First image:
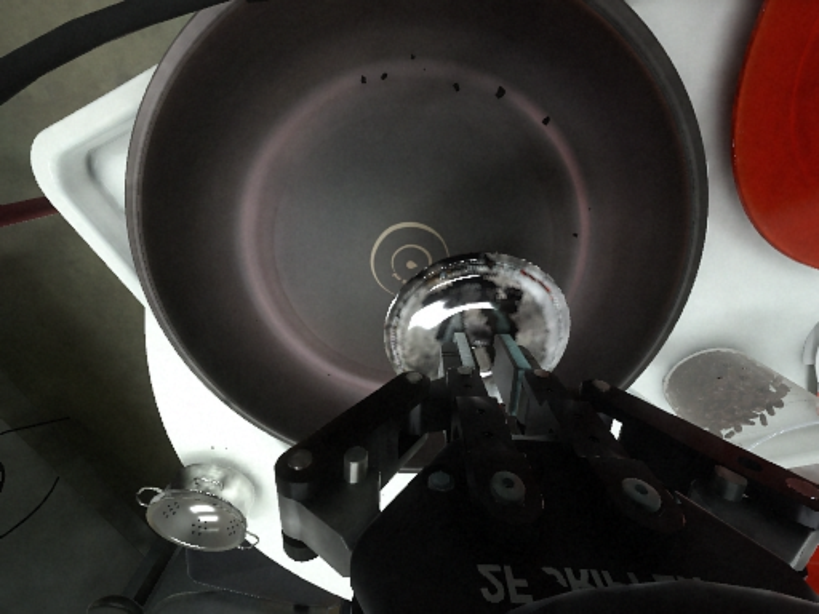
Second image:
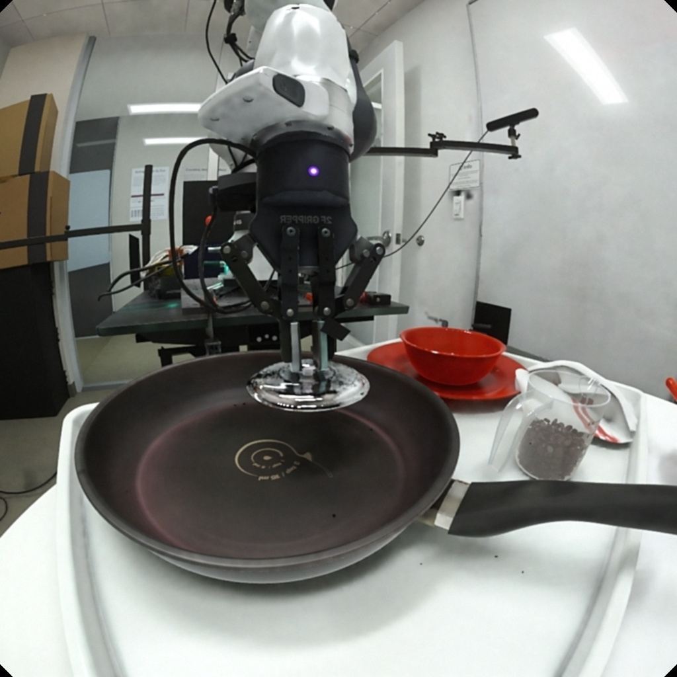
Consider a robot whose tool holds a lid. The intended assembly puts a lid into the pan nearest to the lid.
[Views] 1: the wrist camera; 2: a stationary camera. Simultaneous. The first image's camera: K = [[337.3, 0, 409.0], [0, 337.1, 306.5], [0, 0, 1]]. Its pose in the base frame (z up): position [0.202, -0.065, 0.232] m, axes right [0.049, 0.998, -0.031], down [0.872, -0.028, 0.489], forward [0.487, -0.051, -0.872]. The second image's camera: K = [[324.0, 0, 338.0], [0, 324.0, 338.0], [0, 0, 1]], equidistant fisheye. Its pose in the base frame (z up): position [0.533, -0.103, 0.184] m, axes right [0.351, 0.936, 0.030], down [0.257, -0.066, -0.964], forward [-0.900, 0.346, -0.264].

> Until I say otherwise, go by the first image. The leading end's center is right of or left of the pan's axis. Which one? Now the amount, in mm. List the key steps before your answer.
Leading end at (474, 338), pan at (410, 303)
Gap along the axis ≈ 20.5 mm
Pushed straight in, it lands at (470, 318)
Its miss has a component of 58.3 px right
Scale that way ≈ 1.73 px/mm
Offset = 58.3 / 1.73 = 33.7 mm
Final answer: Right, 33.7 mm
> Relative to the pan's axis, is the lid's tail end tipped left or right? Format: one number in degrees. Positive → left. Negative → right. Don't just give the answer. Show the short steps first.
Leading end at (474, 338)
10 mm back along its center line: (477, 349)
If it were straight, that would be at (477, 349)
The difference has a component of 0.0 px left
At about 2.0 px/mm, that's 0.0 / 2.0 = 0.0 mm
Its tail end leans asin(0.0 / 10) = 0° that way
Final answer: 0
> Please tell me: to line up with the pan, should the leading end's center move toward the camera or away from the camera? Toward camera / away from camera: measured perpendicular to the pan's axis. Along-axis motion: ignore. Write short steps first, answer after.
The first image: leading end at (474, 338), pan at (410, 303)
The second image: leading end at (307, 384), pan at (263, 405)
Let g be the gap along the axis, d the offset away from the first image's camera, and s the offset to the right in the first image
s ≈ 33.7 mm
In the first image it looks 16.3 mm out along the axis: 0.48 g + 0.86 d - 0.16 s = 16.3
In the second image it looks 15.2 mm out along the axis: 0.89 g - 0.45 d + 0.09 s = 15.2
Solving: g = 20.6 mm, d = 13.7 mm
Final answer: Toward
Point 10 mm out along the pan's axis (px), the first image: (409, 312)
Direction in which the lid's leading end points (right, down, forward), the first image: [0.03, -0.47, 0.88]
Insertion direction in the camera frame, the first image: [0.03, -0.49, 0.87]
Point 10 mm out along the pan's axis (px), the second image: (263, 395)
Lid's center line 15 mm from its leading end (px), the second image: (307, 366)
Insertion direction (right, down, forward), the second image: [-0.03, 0.96, 0.26]
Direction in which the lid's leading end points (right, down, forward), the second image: [-0.02, 0.97, 0.25]
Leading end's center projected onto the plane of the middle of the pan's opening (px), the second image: (308, 407)
